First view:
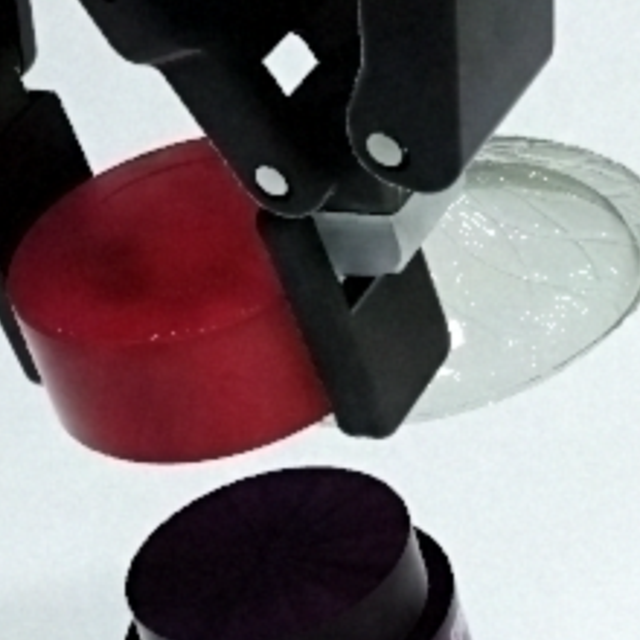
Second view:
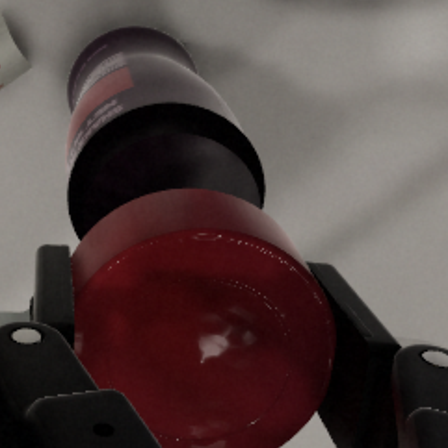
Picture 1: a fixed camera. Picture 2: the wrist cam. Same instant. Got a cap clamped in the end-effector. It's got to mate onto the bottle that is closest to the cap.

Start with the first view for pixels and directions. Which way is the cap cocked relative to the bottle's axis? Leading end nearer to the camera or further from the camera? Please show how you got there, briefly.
If it were straight, the cap would be seen about 60° from end-on
It's seen about 57° from end-on
Its rear end leans 60 - 57 = 3° nearer to the camera, so its leading end points further from the camera
So: Further
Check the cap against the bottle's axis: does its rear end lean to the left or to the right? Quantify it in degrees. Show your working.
Leading end at (229, 350)
20 mm back along its center line: (185, 229)
If it were straight, that would be at (187, 225)
The difference has a component of 3.4 px to the left
At about 7.64 px/mm, that's 3.4 / 7.64 = 0.4 mm
Its rear end leans asin(0.4 / 20) = 1° that way, so its leading end points to the right
So: 1° left
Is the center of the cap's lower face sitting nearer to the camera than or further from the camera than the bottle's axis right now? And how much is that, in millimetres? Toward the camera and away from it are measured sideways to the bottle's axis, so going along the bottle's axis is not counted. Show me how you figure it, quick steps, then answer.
The first view: leading end at (229, 350), bottle at (267, 552)
The second view: leading end at (183, 303), bottle at (172, 216)
Let g be the gap along the axis, d the offset away from the first view's camera, and s the offset to the right in the first view
s ≈ 3.9 mm
In the first view it looks 27.8 mm out along the axis: 0.83 g + 0.56 d = 27.8
In the second view it looks 17.1 mm out along the axis: 0.45 g + 0.83 d + 0.32 s = 17.1
Solving: g = 32.5 mm, d = 1.5 mm
So: 1.5 mm further
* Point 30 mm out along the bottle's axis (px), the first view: (208, 380)
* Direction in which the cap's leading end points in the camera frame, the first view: [0.19, 0.75, 0.63]
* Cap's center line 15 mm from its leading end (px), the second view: (194, 344)
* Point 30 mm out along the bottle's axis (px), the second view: (192, 281)
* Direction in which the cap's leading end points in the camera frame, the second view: [-0.01, -0.26, 0.96]
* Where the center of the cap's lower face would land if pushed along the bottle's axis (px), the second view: (163, 229)
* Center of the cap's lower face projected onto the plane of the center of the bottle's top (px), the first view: (291, 539)
